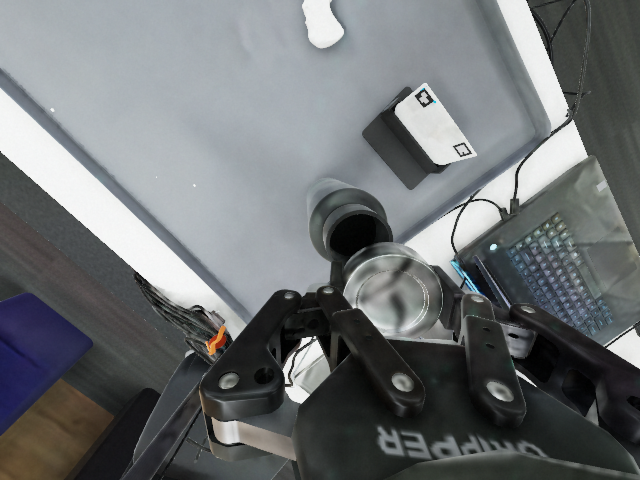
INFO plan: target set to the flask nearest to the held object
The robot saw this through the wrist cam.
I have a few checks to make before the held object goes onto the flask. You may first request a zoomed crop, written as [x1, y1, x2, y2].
[280, 180, 450, 350]
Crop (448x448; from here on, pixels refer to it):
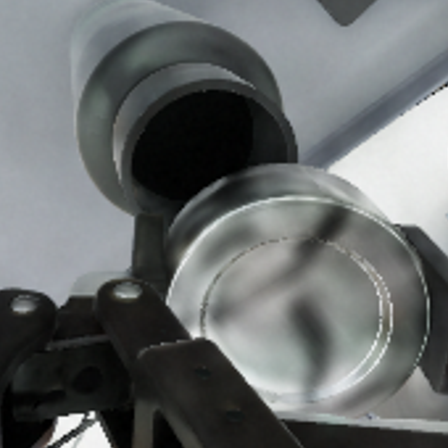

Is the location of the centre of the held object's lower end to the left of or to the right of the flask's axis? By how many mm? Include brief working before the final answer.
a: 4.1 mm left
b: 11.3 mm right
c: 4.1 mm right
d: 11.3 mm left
Leading end at (275, 274), flask at (210, 168)
Gap along the axis ≈ 25.9 mm
Pushed straight on, it lands at (246, 232)
Its miss has a component of 40.3 px to the right
Scale that way ≈ 3.56 px/mm
Offset = 40.3 / 3.56 = 11.3 mm
Final answer: b

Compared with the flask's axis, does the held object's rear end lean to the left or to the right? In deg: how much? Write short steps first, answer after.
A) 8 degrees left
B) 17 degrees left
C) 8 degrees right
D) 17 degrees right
Leading end at (275, 274)
20 mm back along its center line: (291, 317)
If it were straight, that would be at (305, 317)
The difference has a component of 13.0 px to the left
At about 4.58 px/mm, that's 13.0 / 4.58 = 2.8 mm
Its rear end leans asin(2.8 / 20) = 8° that way, so its leading end points to the right
Final answer: A

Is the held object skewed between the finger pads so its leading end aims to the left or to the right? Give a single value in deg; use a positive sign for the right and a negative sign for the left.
1

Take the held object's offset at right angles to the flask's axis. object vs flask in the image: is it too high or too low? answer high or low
low

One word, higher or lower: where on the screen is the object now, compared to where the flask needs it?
lower

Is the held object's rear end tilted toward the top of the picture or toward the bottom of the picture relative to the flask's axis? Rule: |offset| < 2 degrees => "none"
none
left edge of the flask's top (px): (119, 170)
